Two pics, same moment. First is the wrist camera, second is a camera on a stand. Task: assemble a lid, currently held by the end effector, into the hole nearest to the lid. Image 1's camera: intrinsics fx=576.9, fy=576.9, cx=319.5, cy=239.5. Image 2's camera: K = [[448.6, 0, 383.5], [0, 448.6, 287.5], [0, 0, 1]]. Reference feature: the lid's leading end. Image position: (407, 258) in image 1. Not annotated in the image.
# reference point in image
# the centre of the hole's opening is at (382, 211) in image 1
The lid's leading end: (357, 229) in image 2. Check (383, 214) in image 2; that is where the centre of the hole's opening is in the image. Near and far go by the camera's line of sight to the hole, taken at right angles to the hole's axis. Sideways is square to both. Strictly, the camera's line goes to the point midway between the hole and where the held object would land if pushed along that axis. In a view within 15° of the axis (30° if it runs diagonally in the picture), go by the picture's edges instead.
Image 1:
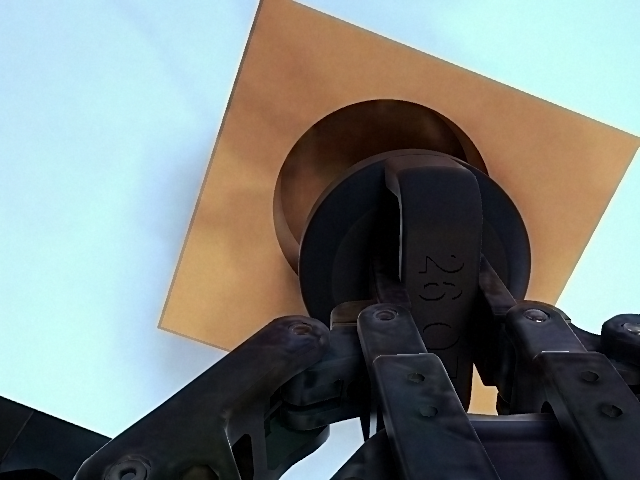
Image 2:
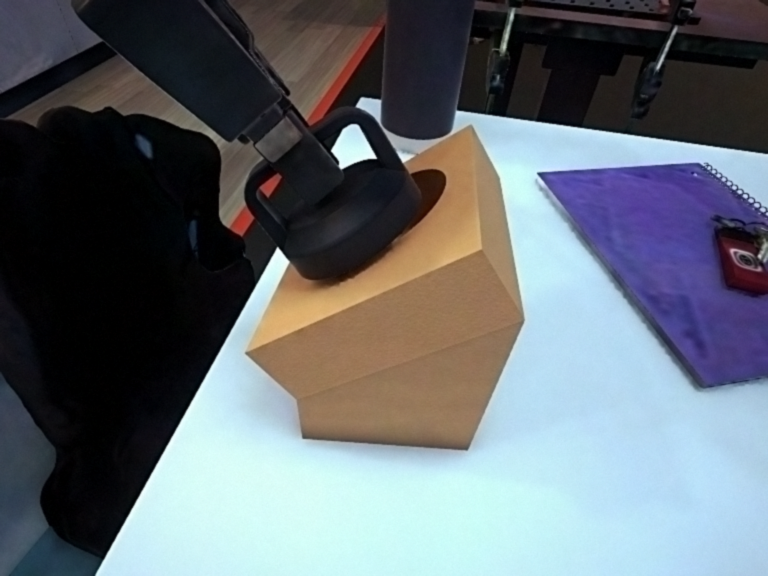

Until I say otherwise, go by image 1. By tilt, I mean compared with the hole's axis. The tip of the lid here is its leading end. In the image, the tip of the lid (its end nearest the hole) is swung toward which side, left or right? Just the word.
left
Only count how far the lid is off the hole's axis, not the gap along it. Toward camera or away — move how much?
18 mm toward the camera.
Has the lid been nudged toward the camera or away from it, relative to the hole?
Away from it
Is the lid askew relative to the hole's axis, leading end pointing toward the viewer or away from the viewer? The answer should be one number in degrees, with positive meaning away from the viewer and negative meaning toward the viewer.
+2
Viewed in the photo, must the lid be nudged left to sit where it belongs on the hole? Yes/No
Yes
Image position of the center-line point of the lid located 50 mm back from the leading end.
(436, 311)
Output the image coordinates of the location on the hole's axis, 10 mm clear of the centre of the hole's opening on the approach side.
(384, 219)
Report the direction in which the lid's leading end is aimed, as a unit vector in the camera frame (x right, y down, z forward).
[0.00, -0.25, 0.97]
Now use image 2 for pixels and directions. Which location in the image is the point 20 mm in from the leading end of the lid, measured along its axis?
(336, 199)
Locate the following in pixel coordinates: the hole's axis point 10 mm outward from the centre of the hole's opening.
(373, 199)
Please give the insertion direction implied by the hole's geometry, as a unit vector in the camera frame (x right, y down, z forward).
[0.55, 0.69, 0.47]
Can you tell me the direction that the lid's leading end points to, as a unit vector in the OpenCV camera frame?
[0.51, 0.70, 0.49]
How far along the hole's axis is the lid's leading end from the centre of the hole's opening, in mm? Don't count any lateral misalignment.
4 mm
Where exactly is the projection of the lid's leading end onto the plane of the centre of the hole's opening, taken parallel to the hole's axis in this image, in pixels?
(362, 236)
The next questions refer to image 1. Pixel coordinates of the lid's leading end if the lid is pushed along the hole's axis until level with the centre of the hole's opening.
(406, 254)
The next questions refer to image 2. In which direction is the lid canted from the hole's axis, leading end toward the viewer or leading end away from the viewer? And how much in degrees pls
Away, 1 degree
